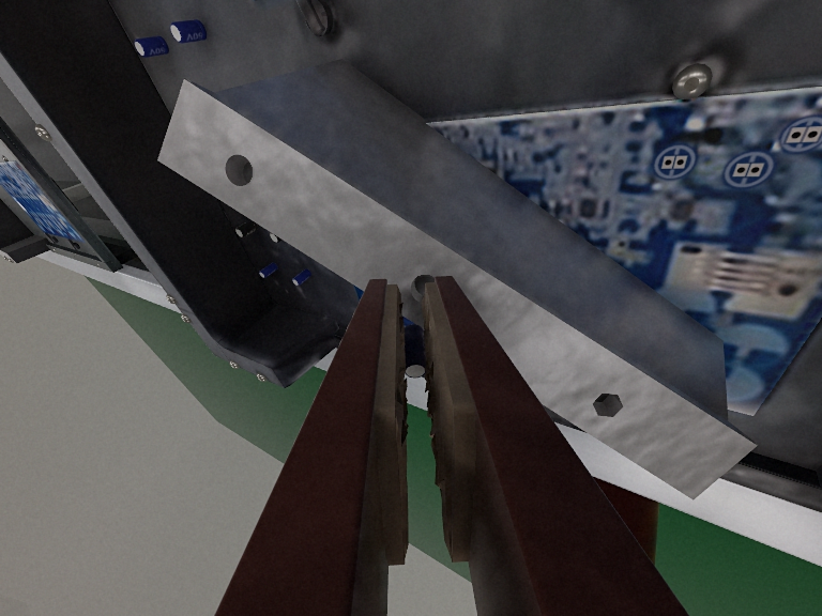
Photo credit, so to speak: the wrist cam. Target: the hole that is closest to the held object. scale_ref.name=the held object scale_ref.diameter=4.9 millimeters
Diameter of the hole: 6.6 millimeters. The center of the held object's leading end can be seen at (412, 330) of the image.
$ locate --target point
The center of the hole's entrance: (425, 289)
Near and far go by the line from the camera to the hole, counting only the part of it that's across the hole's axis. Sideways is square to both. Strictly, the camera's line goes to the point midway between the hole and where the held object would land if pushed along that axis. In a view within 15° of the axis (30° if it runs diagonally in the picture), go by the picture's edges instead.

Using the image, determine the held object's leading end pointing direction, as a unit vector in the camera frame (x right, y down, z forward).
[-0.04, -0.65, 0.75]
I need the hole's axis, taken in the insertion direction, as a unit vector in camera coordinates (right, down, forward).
[0.14, -0.26, 0.96]
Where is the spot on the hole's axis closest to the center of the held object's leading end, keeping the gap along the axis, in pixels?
(422, 294)
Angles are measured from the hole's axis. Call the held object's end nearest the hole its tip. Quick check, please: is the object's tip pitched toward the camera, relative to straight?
Yes
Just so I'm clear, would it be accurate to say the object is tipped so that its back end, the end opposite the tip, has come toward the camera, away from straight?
No
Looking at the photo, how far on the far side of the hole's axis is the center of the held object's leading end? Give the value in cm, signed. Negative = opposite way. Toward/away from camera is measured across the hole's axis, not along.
0.8
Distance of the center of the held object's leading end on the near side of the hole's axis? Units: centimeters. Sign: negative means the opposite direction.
-0.8
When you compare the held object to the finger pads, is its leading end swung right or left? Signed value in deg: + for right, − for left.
0
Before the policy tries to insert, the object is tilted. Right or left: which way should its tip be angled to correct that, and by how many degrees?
Right, 19 degrees
